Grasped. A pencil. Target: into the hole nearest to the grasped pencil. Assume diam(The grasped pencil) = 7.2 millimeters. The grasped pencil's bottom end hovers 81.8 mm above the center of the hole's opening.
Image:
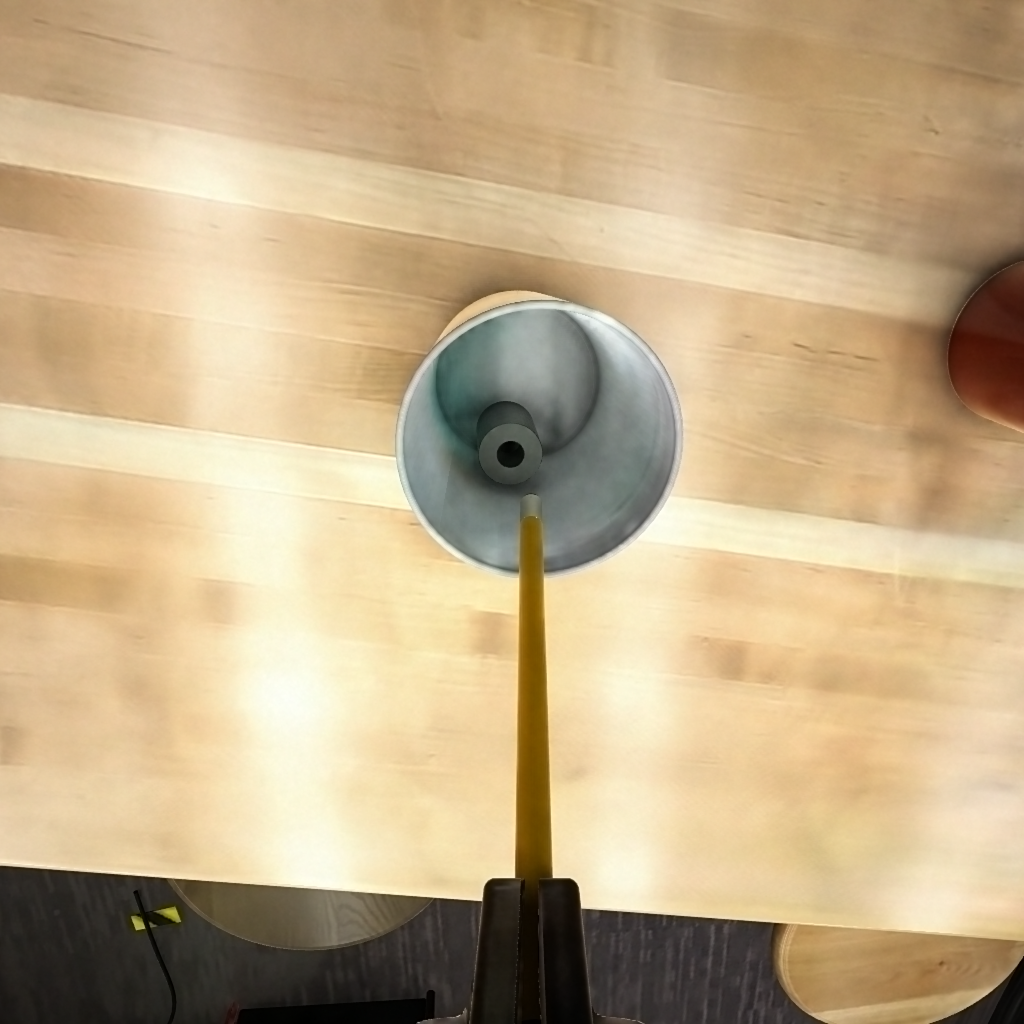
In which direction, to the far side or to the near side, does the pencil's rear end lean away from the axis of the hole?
Far side

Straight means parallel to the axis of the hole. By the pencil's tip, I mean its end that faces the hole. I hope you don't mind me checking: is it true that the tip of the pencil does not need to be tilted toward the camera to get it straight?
Yes

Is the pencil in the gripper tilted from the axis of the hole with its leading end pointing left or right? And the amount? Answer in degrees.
Right, 7°

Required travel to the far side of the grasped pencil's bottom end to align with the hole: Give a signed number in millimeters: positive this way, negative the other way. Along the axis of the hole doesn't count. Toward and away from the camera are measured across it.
8.0

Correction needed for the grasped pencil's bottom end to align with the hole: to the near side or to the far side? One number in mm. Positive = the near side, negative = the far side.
-8.0
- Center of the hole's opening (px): (510, 454)
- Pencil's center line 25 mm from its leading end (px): (531, 543)
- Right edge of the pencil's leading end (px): (540, 498)
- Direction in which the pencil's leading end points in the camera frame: [0.02, -0.54, 0.84]
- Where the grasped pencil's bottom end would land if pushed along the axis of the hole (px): (514, 435)
